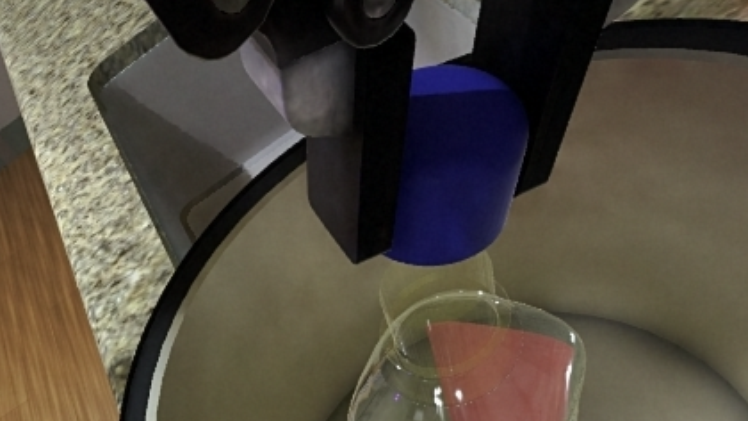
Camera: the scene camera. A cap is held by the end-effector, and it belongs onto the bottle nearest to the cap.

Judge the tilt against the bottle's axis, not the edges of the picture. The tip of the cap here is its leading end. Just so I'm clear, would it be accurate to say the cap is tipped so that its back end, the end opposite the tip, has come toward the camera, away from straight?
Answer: Yes

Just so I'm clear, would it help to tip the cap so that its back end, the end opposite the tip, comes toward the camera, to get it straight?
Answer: No

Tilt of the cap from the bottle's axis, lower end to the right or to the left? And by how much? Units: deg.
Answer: left, 16.2 degrees

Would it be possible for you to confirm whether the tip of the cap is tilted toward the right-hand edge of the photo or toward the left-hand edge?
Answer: It is tilted toward the left-hand edge.

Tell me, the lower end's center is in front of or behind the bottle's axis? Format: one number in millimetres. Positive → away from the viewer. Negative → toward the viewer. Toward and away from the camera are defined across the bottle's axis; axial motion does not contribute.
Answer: 3.8

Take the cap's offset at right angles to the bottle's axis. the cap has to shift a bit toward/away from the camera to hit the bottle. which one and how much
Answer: toward, 3.8 mm
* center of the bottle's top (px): (433, 281)
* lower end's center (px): (428, 208)
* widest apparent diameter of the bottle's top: 119 px
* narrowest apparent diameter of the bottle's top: 84 px
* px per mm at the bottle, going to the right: 4.6
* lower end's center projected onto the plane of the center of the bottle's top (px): (440, 265)
